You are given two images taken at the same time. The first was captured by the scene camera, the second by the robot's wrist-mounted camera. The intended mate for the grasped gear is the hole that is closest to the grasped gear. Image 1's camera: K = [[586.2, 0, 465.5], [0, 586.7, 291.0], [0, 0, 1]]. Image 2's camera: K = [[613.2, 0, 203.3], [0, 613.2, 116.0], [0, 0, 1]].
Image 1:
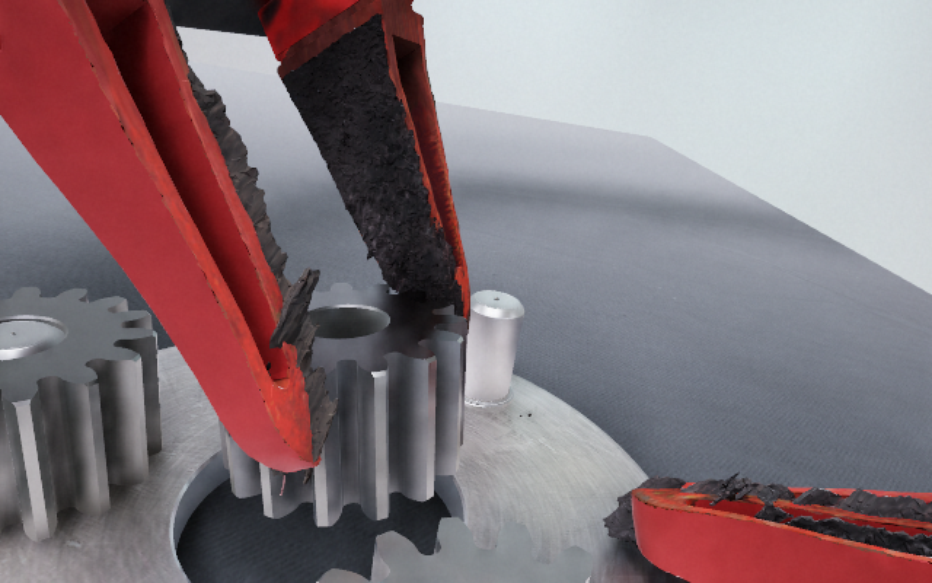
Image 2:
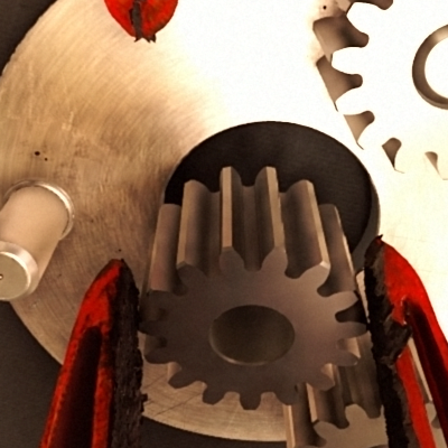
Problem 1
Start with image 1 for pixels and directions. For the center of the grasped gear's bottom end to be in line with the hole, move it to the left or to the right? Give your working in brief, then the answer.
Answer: Leading end at [348, 447], hole at [327, 502]
Gap along the axis ≈ 8.9 mm
Pushed straight in, it lands at [344, 486]
Its miss has a component of 15.8 px to the right
Scale that way ≈ 5.47 px/mm
Offset = 15.8 / 5.47 = 2.9 mm
So: left
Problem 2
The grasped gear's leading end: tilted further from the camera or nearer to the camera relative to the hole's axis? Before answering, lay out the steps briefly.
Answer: If it were straight, the grasped gear would be seen about 52° from end-on
It's seen about 57° from end-on
Its back end leans 57 - 52 = 5° further from the camera, so its leading end points nearer to the camera
So: nearer
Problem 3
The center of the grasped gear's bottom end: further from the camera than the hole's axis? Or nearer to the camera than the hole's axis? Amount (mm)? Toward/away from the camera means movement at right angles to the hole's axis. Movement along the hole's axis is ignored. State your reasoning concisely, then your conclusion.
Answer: Image 1: leading end at [348, 447], hole at [327, 502]
Image 2: leading end at [247, 245], hole at [268, 222]
Let g be the gap along the axis, d the offset away from image 1's camera, and s the offset to the right in image 1
s ≈ 2.9 mm
In image 1 it looks 9.5 mm out along the axis: 0.74 g + 0.67 d - 0.01 s = 9.5
In image 2 it looks -5.2 mm across the axis (right is positive): -0.85 d - 0.52 s = -5.2
Solving: g = 8.9 mm, d = 4.3 mm
So: 4.3 mm further
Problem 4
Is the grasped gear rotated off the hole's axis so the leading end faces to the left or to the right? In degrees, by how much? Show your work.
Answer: Leading end at [348, 447]
20 mm back along its center line: [344, 348]
If it were straight, that would be at [356, 352]
The difference has a component of 12.4 px to the left
At about 5.89 px/mm, that's 12.4 / 5.89 = 2.1 mm
Its back end leans asin(2.1 / 20) = 6° that way, so its leading end points to the right
So: 6° right
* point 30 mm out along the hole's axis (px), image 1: [338, 358]
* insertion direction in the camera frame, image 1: [-0.15, 0.92, 0.37]
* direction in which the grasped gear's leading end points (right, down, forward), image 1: [-0.03, 0.95, 0.32]
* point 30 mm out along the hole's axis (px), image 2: [277, 306]
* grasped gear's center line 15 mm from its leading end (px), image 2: [249, 295]
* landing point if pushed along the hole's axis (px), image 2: [246, 224]
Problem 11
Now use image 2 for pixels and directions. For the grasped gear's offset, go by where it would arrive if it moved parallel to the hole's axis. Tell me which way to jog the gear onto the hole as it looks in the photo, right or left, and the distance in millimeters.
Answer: Right, 5.2 millimeters
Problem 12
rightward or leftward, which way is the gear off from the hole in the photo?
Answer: leftward
